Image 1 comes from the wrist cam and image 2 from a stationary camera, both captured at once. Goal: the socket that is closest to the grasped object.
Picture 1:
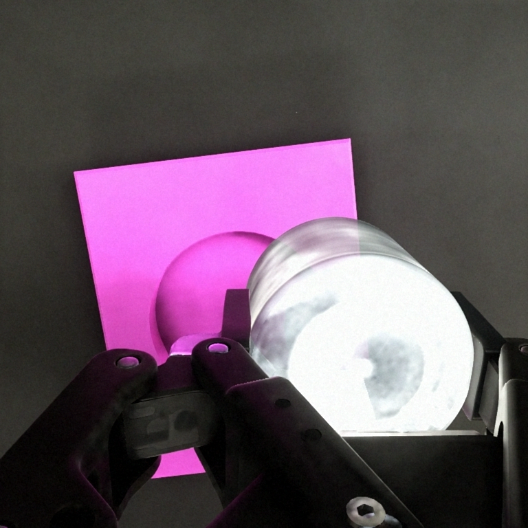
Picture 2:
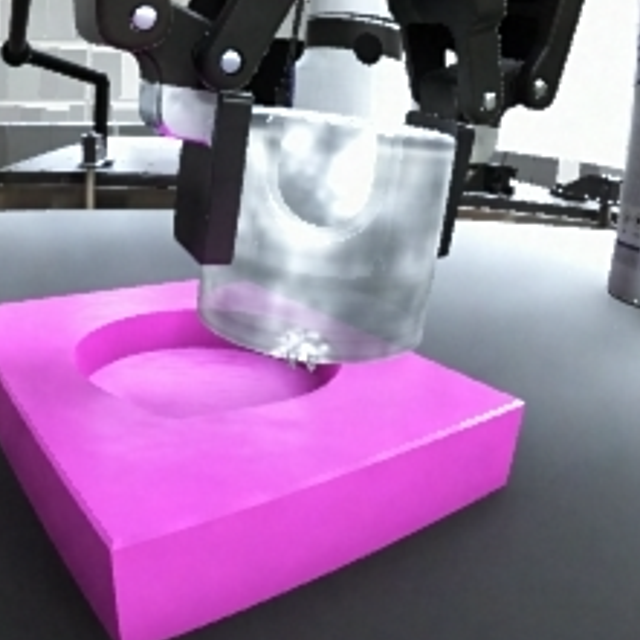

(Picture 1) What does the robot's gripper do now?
Swing the grasped object's back end 4° towards the camera, pivoting on its leading end. Shift the grasped object 32 mm left and 3 mm away from the camera. Then guide it straight in.

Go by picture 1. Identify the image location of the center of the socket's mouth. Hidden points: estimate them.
[234, 325]

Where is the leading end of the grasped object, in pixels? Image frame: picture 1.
[326, 308]

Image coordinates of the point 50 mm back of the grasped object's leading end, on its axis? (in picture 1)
[354, 376]

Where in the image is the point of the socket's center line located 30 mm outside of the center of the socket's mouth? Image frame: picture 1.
[229, 357]

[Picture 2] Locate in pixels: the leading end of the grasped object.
[308, 318]

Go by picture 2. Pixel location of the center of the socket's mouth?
[204, 353]

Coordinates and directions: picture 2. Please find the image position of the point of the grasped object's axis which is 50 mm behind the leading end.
[334, 119]

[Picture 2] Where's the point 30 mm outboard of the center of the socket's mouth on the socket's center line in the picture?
[209, 220]

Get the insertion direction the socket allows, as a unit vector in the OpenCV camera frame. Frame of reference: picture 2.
[-0.07, 0.95, 0.31]

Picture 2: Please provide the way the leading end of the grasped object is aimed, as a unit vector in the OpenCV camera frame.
[-0.12, 0.93, 0.35]

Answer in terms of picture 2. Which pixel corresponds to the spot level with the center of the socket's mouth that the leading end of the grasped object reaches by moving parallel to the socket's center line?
[307, 329]

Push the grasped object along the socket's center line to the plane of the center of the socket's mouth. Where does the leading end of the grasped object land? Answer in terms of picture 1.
[325, 306]

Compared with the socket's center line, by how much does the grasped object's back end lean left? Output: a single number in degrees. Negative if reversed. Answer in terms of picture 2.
-3
